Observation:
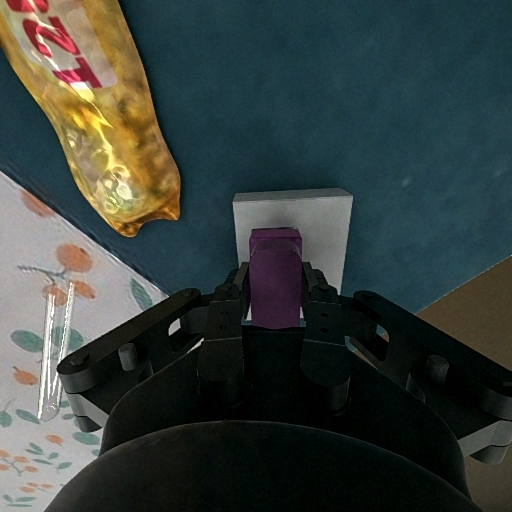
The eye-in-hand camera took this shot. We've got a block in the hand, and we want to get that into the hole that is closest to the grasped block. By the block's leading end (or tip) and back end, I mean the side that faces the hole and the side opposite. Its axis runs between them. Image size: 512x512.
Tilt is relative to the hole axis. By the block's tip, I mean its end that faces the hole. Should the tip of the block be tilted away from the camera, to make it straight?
No
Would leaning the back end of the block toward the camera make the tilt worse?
Yes
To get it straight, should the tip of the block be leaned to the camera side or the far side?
Lean it 8° to the camera side.
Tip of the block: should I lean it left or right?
Left.
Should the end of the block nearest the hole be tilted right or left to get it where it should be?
left
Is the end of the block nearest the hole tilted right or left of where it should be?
right
